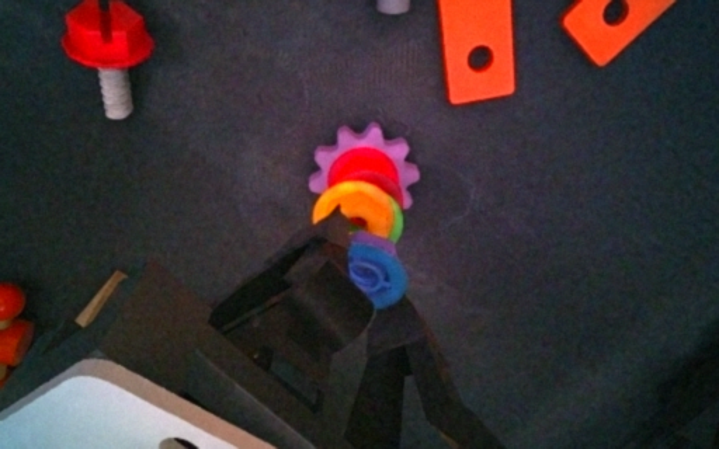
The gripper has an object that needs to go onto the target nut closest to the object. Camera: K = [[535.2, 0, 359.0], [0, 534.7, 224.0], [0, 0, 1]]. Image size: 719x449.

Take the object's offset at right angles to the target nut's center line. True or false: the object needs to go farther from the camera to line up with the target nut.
False

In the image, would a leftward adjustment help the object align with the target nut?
Yes

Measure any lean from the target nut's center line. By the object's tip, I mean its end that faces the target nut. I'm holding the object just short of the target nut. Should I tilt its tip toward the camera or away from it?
Away from the camera.

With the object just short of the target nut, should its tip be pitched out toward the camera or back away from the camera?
Back away from the camera

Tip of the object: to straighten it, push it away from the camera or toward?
Away

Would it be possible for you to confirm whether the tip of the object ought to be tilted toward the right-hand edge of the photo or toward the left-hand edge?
It ought to be tilted toward the left-hand edge.

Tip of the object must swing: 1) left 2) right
1
